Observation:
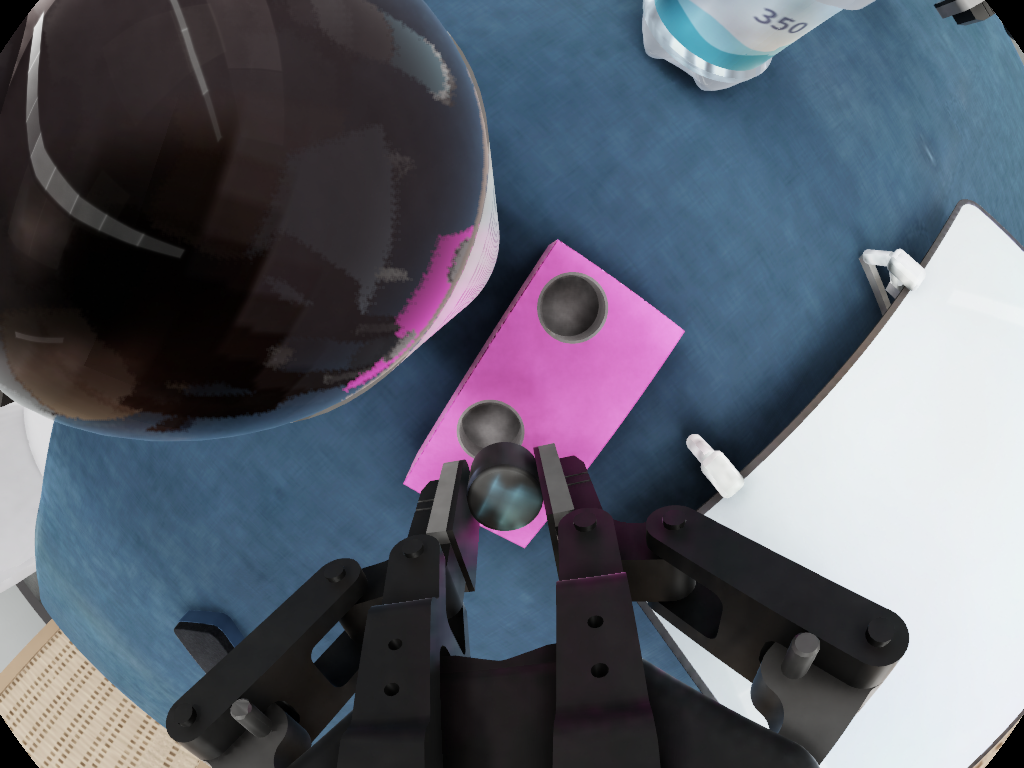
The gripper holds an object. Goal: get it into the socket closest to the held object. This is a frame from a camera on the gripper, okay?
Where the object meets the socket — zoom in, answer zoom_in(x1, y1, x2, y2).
zoom_in(420, 350, 580, 510)
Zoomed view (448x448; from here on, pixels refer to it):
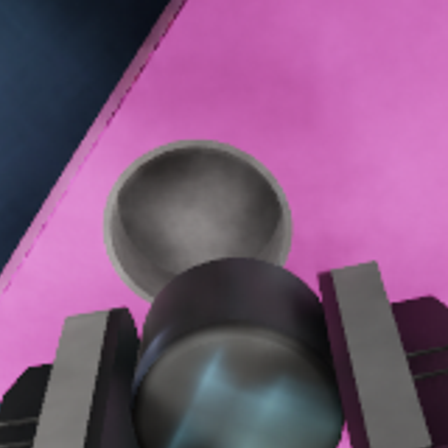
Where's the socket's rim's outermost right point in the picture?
(284, 233)
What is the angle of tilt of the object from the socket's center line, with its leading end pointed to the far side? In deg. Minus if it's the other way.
0
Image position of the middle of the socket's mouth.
(197, 230)
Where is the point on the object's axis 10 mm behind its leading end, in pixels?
(237, 385)
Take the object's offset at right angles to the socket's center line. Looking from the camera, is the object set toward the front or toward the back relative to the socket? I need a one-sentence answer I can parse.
It is set toward the back.
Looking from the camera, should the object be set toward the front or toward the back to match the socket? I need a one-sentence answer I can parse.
It should be set toward the front.
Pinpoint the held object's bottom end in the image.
(237, 344)
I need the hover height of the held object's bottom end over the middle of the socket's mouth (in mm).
22
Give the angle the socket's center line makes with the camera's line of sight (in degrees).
21
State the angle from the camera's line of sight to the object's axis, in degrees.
27
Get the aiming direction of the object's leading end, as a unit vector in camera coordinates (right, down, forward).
[-0.02, -0.25, 0.97]
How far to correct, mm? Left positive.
5 mm
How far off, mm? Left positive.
-5 mm
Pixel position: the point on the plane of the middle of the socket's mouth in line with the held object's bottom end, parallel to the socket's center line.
(236, 270)
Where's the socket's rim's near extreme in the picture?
(200, 146)
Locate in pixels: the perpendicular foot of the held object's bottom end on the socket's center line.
(191, 299)
